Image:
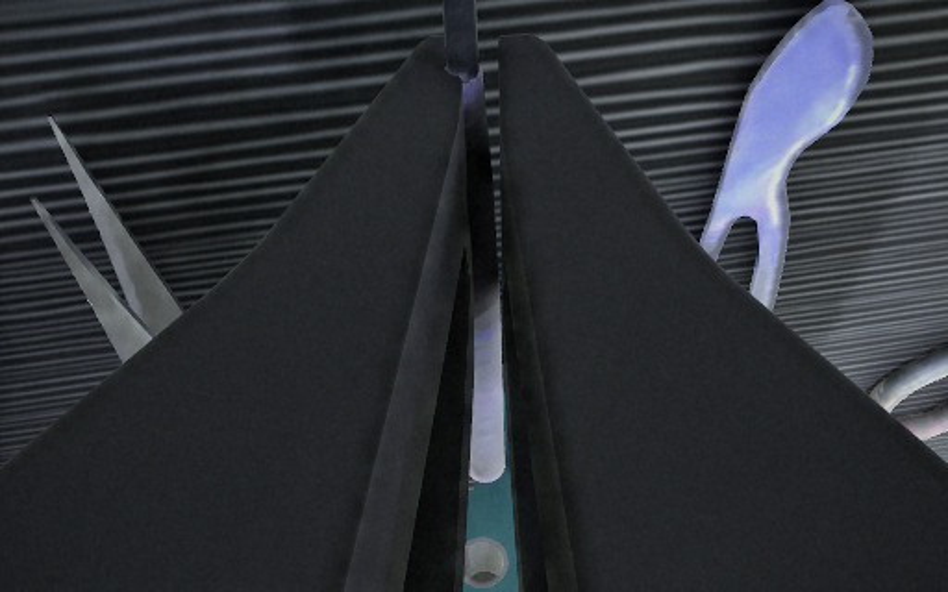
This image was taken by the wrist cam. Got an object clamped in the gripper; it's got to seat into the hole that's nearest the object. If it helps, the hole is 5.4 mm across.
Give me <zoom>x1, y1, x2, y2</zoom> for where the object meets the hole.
<zoom>250, 182, 660, 592</zoom>
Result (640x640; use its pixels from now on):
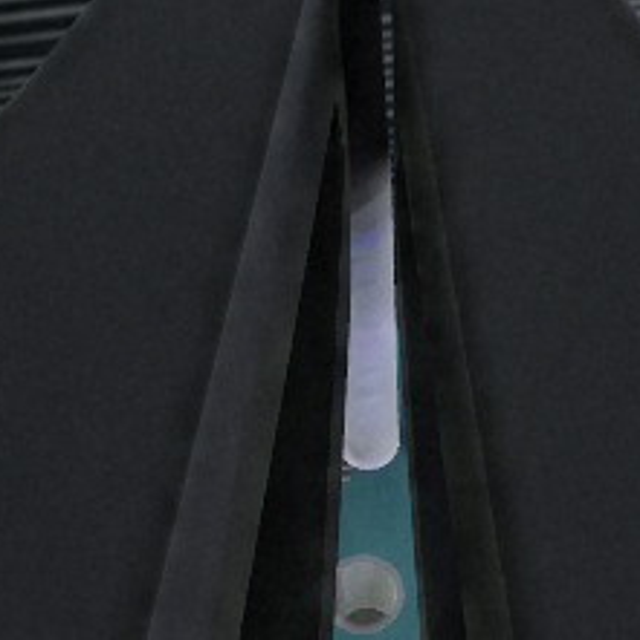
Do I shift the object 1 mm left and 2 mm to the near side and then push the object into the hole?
Yes. It's already straight, so go ahead.
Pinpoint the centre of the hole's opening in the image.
[362, 593]
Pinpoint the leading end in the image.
[368, 445]
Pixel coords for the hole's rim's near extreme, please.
[365, 626]
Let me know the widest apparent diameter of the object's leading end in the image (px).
60
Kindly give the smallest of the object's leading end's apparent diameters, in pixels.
54
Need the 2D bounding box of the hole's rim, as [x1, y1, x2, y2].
[329, 561, 396, 626]
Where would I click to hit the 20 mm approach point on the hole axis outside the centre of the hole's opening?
[352, 485]
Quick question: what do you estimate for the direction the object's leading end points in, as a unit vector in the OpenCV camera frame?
[0.04, 0.60, 0.80]
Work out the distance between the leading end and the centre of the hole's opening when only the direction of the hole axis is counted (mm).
22
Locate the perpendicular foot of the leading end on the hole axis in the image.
[351, 471]
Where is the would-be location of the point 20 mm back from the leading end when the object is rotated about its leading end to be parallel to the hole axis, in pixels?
[357, 288]
